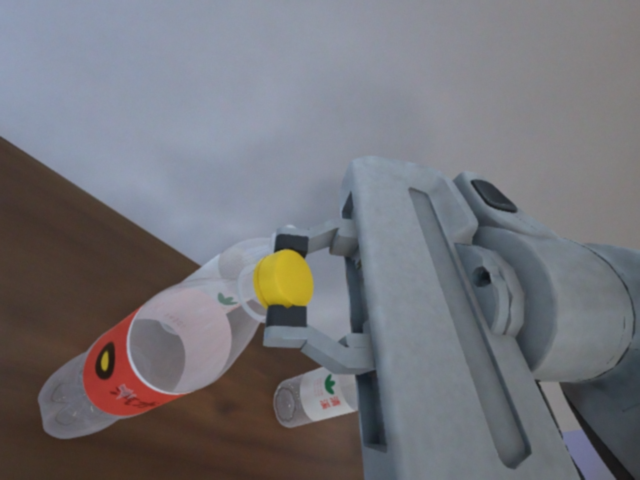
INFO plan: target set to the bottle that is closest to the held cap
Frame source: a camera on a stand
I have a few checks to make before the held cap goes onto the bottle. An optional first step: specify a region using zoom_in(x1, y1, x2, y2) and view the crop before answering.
zoom_in(220, 230, 320, 330)
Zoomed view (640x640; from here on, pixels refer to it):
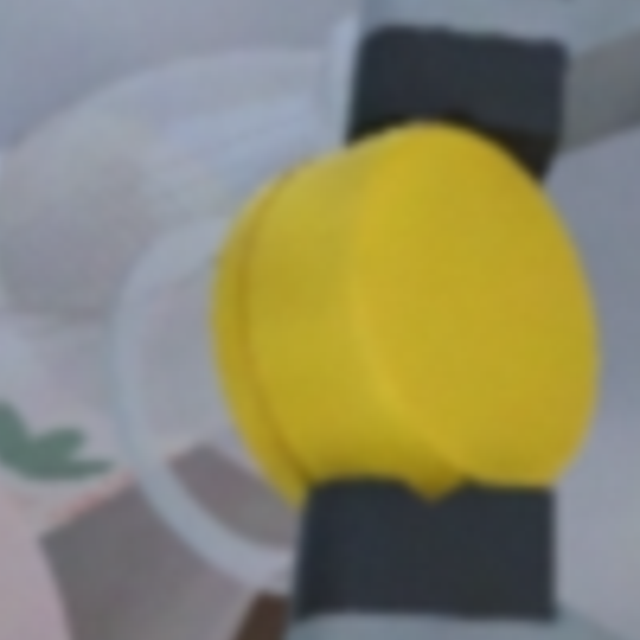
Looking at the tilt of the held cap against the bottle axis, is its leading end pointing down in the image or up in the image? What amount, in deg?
8° up
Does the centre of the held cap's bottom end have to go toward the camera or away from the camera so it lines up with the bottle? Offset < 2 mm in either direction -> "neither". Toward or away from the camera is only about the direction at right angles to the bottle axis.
neither
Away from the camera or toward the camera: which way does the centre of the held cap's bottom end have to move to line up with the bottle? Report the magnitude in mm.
0.0 mm
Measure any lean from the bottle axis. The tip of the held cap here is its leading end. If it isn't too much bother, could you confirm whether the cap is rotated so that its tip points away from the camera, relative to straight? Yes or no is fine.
Yes
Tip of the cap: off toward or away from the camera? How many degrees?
Away, 5°
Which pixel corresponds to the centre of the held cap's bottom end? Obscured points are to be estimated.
(356, 348)
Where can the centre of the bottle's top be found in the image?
(281, 391)
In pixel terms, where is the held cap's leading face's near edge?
(229, 418)
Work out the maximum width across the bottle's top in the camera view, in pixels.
395
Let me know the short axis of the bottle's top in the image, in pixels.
262
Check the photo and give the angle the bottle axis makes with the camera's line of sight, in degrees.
51
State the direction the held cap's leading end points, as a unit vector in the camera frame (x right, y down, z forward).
[-0.82, 0.35, 0.46]
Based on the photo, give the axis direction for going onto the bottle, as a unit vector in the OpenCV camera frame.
[-0.79, 0.49, 0.37]
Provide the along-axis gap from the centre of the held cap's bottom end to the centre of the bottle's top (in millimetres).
8.8
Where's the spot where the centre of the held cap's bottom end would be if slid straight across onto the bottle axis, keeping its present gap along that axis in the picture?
(356, 347)
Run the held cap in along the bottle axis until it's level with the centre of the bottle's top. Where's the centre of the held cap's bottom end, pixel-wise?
(282, 391)
